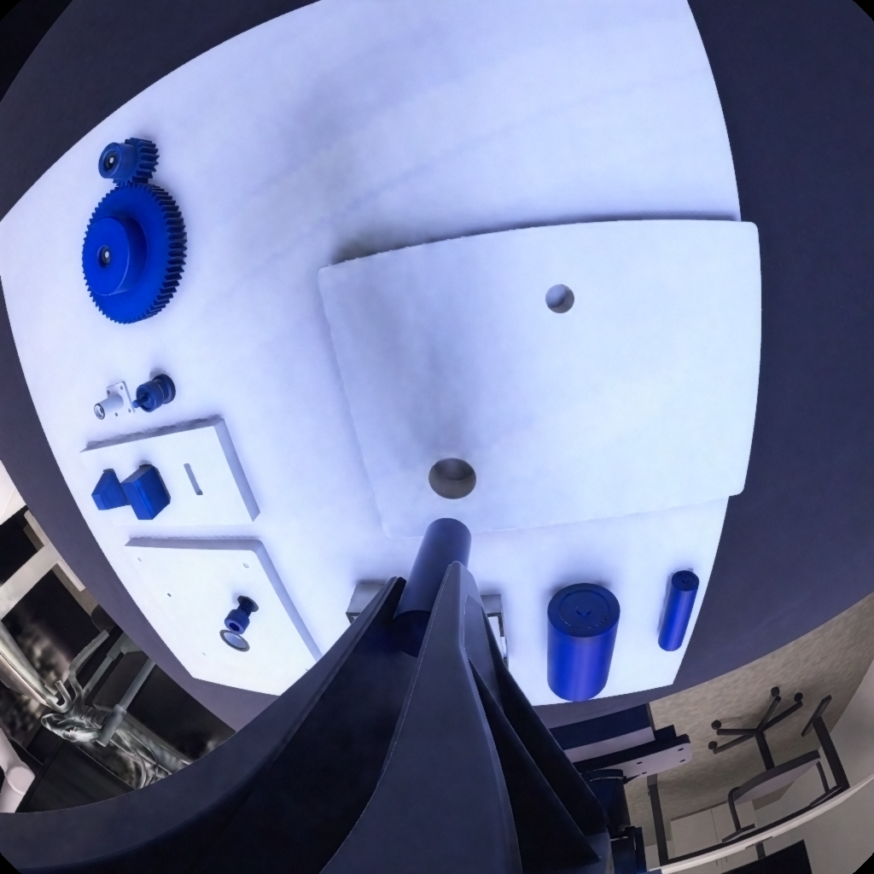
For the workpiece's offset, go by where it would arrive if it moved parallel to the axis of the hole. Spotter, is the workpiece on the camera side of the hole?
No
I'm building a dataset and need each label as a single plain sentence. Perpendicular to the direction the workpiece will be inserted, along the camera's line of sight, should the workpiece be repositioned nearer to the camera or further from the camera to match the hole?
It should be repositioned nearer to the camera.
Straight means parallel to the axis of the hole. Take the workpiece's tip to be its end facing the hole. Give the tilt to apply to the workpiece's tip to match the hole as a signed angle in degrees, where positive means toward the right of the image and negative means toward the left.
-3°
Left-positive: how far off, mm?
-1.5 mm
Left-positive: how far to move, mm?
1.5 mm
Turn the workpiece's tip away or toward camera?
toward
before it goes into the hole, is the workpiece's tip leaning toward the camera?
no
